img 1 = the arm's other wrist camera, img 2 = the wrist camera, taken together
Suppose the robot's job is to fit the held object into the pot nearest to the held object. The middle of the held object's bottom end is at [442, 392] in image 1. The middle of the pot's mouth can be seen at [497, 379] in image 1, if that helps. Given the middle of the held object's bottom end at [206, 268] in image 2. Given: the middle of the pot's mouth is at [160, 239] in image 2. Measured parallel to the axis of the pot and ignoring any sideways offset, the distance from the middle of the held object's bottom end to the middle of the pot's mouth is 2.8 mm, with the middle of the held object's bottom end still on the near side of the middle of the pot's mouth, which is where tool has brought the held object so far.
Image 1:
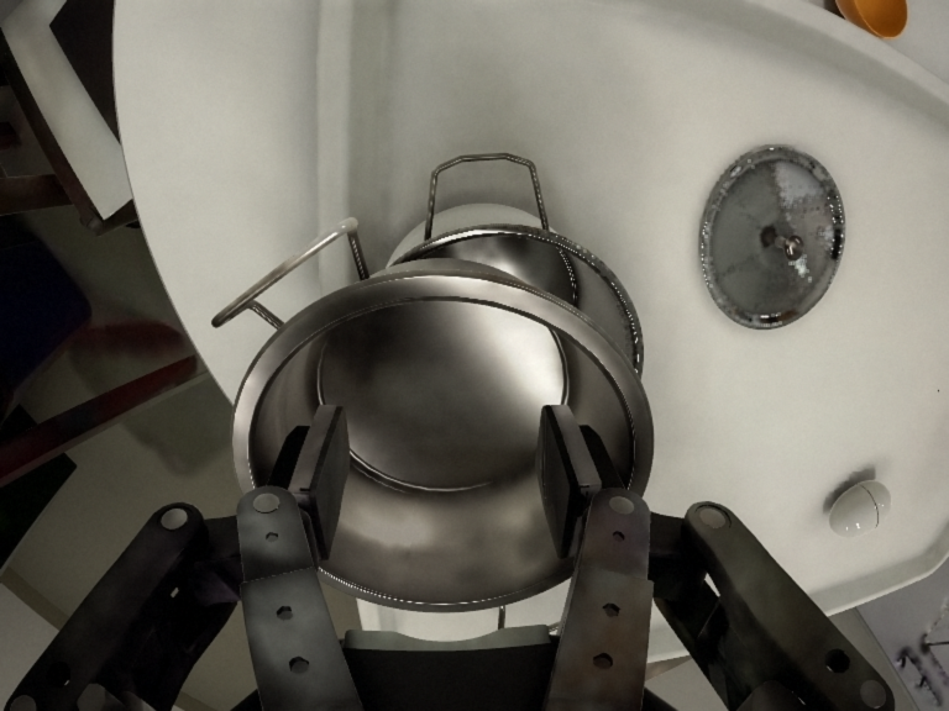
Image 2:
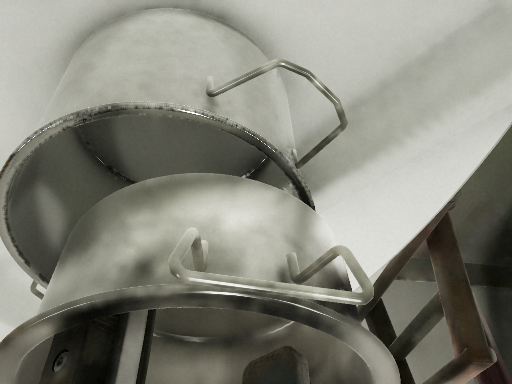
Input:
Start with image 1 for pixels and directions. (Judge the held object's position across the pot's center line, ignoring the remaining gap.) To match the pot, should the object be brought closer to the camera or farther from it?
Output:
Closer
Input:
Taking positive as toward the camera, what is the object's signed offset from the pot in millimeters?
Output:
-0.8 mm
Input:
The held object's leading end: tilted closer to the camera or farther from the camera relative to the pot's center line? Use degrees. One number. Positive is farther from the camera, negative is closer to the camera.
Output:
1
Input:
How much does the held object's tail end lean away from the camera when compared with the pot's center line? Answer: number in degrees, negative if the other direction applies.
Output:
-1
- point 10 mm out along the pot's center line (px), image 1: [500, 396]
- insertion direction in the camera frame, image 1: [-0.06, -0.44, 0.90]
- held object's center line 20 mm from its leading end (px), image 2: [203, 323]
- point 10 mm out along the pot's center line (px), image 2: [157, 265]
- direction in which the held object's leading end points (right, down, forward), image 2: [-0.03, -0.68, 0.73]
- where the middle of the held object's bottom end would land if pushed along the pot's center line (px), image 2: [207, 261]
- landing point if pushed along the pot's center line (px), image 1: [442, 387]
